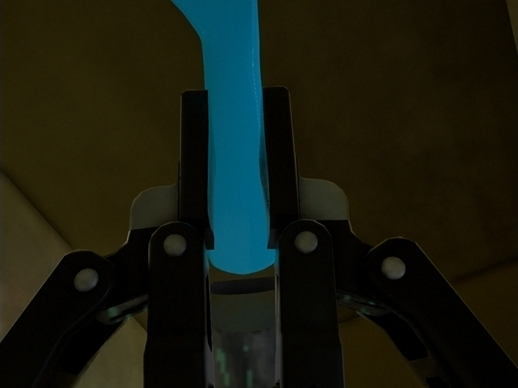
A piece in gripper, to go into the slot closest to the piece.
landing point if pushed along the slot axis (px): [246, 287]
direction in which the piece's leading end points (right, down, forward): [0.02, 0.74, 0.68]
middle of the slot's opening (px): [246, 286]
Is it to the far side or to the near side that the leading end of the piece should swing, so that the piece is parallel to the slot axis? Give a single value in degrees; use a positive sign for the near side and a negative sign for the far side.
10
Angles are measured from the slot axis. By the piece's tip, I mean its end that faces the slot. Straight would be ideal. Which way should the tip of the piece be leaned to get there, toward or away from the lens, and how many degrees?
Toward the lens, 10°
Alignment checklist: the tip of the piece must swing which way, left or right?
right
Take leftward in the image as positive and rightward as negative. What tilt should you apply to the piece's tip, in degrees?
-3°
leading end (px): [243, 269]
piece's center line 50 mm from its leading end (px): [237, 166]
